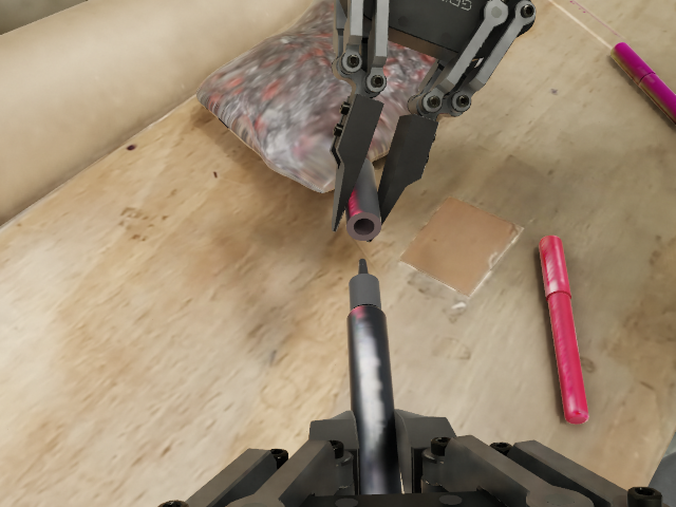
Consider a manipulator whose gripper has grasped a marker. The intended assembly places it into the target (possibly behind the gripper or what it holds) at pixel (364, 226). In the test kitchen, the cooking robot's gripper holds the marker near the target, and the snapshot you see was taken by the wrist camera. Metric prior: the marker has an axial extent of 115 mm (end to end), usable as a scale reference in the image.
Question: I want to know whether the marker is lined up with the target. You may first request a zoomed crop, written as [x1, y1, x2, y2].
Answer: [290, 190, 450, 350]
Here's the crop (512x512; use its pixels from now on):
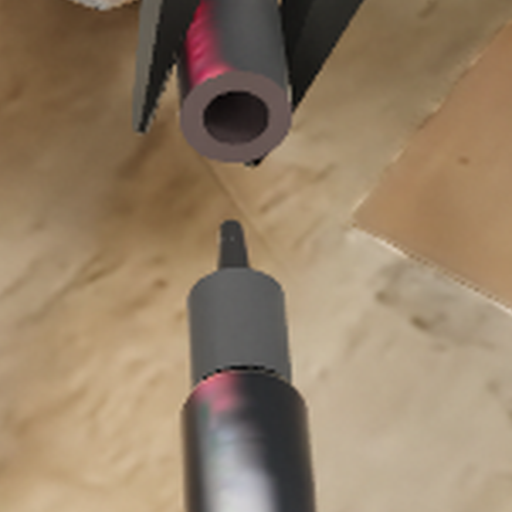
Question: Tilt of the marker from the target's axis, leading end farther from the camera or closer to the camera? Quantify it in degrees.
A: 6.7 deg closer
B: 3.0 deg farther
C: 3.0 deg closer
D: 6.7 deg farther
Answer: A
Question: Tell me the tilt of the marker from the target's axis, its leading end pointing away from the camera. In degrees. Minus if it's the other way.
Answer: -6.7
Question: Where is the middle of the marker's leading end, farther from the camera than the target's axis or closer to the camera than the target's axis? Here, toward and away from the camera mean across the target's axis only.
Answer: Closer
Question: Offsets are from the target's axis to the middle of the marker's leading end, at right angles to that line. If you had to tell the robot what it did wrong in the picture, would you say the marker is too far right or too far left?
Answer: I'd say it's too far left.
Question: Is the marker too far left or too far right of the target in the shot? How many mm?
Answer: Left, 2.0 mm
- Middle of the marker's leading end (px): (230, 226)
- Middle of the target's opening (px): (236, 117)
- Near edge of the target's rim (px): (233, 90)
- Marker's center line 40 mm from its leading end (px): (248, 487)
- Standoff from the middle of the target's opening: 31.8 mm
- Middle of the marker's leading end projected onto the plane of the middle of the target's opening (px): (216, 76)
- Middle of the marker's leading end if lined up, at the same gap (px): (251, 269)
